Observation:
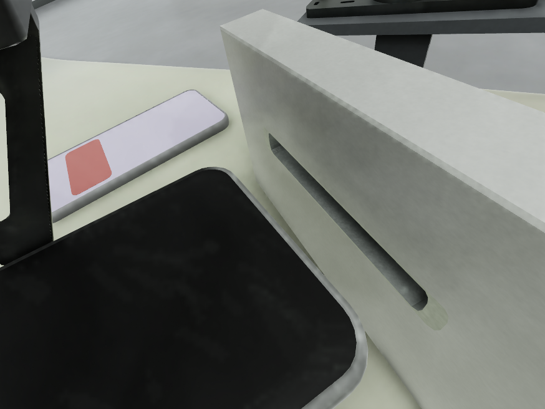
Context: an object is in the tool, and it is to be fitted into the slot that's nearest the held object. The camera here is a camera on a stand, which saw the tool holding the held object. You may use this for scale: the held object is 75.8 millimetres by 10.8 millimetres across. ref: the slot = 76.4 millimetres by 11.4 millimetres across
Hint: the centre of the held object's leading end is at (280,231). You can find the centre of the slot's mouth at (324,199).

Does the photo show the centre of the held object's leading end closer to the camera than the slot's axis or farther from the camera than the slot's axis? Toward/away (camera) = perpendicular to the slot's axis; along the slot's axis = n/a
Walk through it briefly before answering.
Leading end at (280,231), slot at (324,199)
Gap along the axis ≈ 19.6 mm
Pushed straight in, it lands at (336,203)
Its miss has a component of 8.5 px closer to the camera
Scale that way ≈ 1.22 px/mm
Offset = 8.5 / 1.22 = 7.0 mm
Final answer: closer
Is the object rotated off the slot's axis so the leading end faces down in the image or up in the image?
up
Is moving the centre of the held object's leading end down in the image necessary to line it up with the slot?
no
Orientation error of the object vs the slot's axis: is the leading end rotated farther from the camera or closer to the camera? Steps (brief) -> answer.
Leading end at (280,231)
50 mm back along its center line: (122,326)
If it were straight, that would be at (124,311)
The difference has a component of 8.3 px closer to the camera
At about 1.57 px/mm, that's 8.3 / 1.57 = 5.3 mm
Its rear end leans asin(5.3 / 50) = 6° that way, so its leading end points farther from the camera
Final answer: farther
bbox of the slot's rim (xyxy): [268, 133, 427, 310]
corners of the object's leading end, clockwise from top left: (228,163), (371,322), (364,338), (232,182)
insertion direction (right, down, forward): [0.90, -0.42, 0.12]
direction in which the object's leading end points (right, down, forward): [0.87, -0.44, 0.24]
